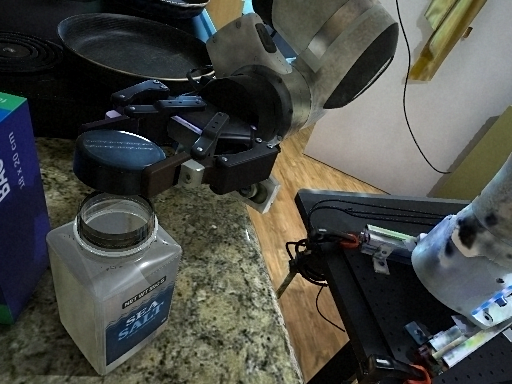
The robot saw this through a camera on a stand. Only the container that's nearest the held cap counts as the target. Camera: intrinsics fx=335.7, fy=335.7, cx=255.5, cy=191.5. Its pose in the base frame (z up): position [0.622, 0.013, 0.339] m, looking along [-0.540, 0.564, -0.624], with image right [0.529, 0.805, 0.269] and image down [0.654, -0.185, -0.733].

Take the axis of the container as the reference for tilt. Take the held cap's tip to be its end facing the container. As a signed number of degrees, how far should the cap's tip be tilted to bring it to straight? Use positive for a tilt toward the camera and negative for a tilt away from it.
-10°

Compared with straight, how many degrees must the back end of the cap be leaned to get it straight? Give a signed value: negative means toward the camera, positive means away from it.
-10°

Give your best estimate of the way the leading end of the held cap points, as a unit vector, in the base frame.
[0.12, -0.18, -0.98]

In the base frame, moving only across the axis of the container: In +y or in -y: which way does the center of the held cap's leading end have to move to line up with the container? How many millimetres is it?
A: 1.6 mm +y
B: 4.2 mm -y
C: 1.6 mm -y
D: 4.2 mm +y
B

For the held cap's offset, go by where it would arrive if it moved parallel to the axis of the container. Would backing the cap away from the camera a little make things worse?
Yes

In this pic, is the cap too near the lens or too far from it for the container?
Too far

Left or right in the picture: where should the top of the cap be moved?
Left
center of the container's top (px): [117, 208]
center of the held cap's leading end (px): [118, 173]
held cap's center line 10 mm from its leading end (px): [120, 160]
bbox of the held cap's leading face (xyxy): [72, 153, 159, 196]
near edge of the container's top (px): [117, 235]
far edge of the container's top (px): [118, 184]
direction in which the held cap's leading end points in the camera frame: [-0.34, 0.83, 0.44]
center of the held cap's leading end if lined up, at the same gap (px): [118, 186]
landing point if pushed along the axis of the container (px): [118, 194]
